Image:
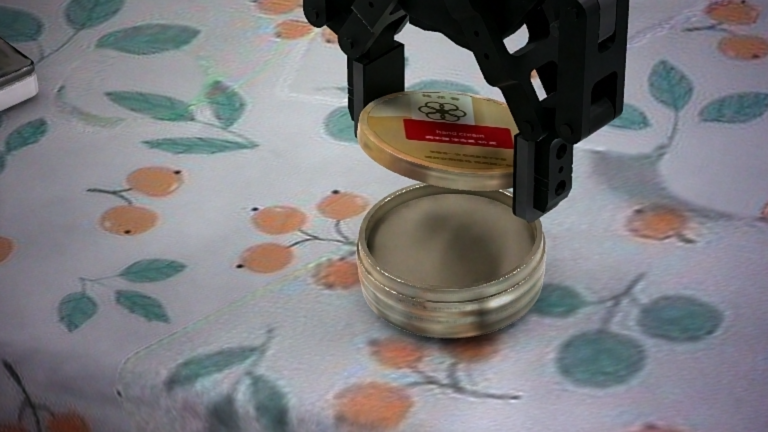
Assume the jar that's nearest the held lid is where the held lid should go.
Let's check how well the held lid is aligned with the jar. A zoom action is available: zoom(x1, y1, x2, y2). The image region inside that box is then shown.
zoom(250, 0, 590, 340)
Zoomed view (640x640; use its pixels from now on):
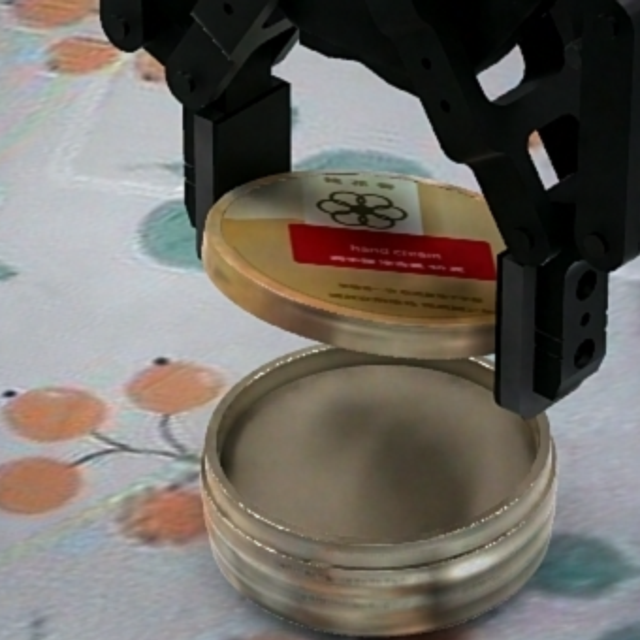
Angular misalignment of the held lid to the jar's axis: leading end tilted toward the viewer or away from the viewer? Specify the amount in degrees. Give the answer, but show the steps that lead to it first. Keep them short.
Leading end at (385, 277)
10 mm back along its center line: (392, 232)
If it were straight, that would be at (384, 236)
The difference has a component of 5.2 px away from the viewer
At about 2.84 px/mm, that's 5.2 / 2.84 = 1.8 mm
Its top leans asin(1.8 / 10) = 10° that way, so its leading end points toward the viewer
Final answer: toward, 10 degrees
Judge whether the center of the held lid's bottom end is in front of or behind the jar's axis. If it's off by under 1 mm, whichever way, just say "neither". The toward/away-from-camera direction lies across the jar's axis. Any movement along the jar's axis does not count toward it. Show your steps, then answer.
Leading end at (385, 277), jar at (377, 437)
Gap along the axis ≈ 41.9 mm
Pushed straight on, it lands at (389, 443)
Its miss has a component of 6.1 px toward the viewer
Scale that way ≈ 2.92 px/mm
Offset = 6.1 / 2.92 = 2.1 mm
Final answer: in front
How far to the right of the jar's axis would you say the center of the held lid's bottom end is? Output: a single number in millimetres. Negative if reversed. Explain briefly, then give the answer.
Leading end at (385, 277), jar at (377, 437)
Gap along the axis ≈ 41.9 mm
Pushed straight on, it lands at (389, 443)
Its miss has a component of 11.7 px to the right
Scale that way ≈ 4.85 px/mm
Offset = 11.7 / 4.85 = 2.4 mm
Final answer: 2.4
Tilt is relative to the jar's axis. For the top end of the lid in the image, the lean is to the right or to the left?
right
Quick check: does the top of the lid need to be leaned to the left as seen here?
Yes.
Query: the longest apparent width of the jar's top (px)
346 px
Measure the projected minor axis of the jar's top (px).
207 px
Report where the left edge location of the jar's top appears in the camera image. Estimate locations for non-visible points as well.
(203, 442)
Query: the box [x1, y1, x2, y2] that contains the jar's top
[205, 336, 550, 544]
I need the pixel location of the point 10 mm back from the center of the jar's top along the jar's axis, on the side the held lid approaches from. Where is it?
(376, 398)
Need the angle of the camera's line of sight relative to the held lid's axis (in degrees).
66 degrees
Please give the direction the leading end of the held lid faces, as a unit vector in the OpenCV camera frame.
[-0.13, 0.89, 0.44]
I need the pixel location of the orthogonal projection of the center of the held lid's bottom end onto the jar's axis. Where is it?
(373, 271)
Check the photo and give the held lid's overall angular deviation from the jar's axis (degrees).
14 degrees
